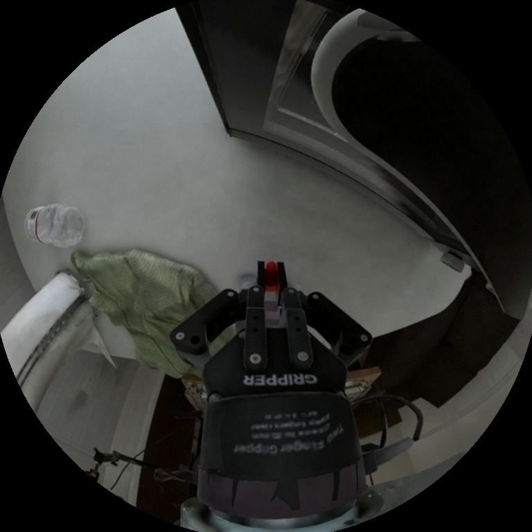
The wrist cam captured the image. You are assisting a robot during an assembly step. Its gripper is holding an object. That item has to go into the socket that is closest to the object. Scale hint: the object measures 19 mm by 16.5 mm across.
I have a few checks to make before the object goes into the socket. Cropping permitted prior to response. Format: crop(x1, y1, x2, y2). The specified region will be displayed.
crop(210, 230, 310, 330)
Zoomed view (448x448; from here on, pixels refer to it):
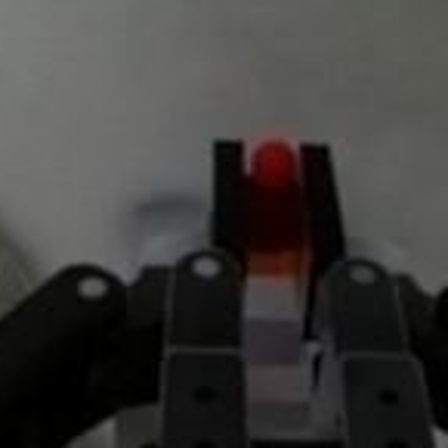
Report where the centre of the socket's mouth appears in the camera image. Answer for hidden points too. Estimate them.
(267, 341)
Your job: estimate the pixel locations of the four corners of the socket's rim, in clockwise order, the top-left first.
(225, 317), (305, 319), (312, 366), (226, 365)
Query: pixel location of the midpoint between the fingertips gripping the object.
(268, 185)
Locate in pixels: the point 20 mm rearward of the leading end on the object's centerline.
(271, 186)
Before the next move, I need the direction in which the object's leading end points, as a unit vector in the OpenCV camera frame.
[-0.07, 0.82, 0.57]
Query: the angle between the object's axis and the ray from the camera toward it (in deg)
48.5°
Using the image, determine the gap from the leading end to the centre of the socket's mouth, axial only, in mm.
24 mm
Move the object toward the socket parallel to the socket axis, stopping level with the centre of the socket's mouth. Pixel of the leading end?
(255, 340)
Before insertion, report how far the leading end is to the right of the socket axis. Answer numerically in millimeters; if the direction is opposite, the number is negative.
-3
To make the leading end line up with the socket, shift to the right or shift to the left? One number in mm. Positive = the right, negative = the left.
+3
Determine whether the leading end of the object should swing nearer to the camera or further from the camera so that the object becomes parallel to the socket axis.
nearer
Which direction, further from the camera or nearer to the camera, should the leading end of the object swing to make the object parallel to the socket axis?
nearer
